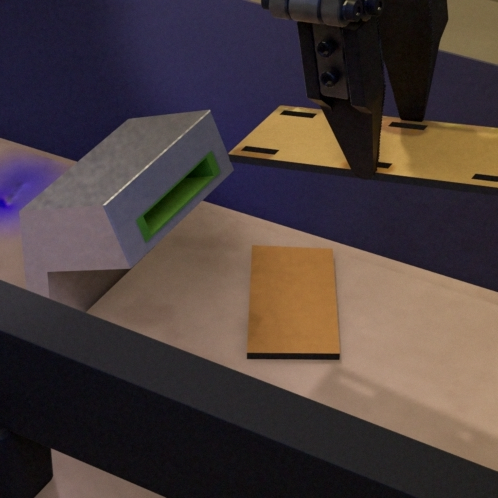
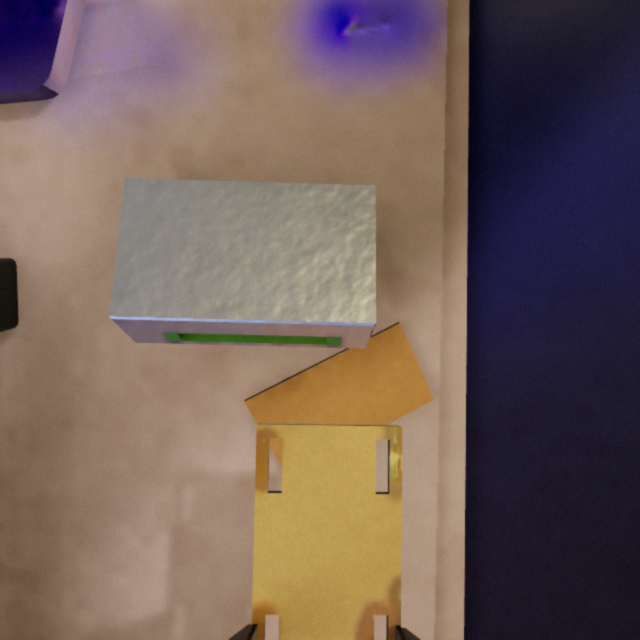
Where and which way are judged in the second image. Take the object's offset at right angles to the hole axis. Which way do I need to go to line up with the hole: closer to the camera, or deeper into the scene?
Deeper into the scene.
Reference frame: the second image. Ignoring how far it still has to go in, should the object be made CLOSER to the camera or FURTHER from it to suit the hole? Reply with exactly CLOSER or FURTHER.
FURTHER
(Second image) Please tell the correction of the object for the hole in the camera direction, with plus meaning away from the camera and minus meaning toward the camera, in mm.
+11.5 mm
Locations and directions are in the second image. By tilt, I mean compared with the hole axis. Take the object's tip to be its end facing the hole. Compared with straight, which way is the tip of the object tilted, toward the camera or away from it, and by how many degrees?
Toward the camera, 12°
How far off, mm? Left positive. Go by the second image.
-20.4 mm
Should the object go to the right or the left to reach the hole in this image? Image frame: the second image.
The left
